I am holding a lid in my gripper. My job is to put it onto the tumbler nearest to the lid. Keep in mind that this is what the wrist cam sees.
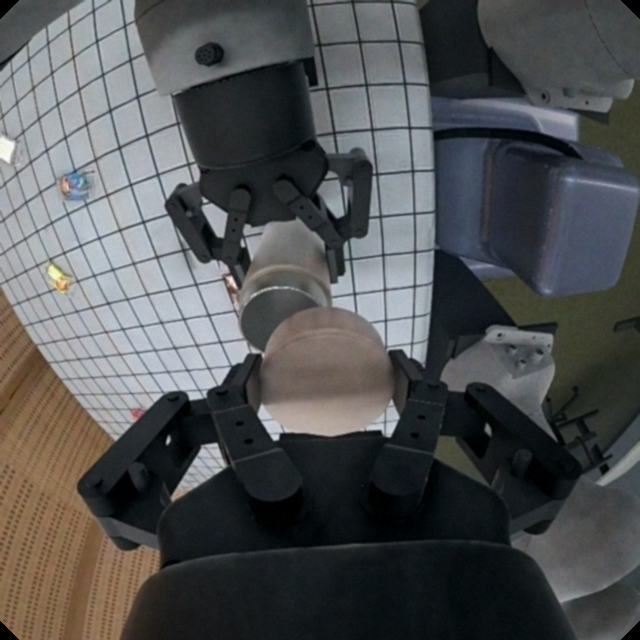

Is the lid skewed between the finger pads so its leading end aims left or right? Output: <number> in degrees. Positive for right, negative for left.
0
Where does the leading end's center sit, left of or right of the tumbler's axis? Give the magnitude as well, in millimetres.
25 mm right
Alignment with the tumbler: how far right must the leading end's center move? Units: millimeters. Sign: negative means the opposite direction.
-25
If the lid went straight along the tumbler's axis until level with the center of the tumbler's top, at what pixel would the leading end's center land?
(323, 324)
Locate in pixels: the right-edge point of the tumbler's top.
(329, 327)
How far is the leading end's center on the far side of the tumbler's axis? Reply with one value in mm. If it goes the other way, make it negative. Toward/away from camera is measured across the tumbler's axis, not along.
-2
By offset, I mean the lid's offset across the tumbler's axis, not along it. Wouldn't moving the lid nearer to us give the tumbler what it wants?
No
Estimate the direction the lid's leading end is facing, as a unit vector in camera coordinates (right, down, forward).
[-0.01, -0.42, 0.91]
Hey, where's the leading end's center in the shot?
(325, 362)
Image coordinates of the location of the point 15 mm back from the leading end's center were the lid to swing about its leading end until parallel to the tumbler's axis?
(326, 383)
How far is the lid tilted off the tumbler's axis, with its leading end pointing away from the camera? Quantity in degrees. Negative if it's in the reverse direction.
11
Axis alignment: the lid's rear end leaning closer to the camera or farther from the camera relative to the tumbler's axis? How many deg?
11° closer
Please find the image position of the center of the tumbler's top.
(282, 326)
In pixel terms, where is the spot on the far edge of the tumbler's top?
(283, 359)
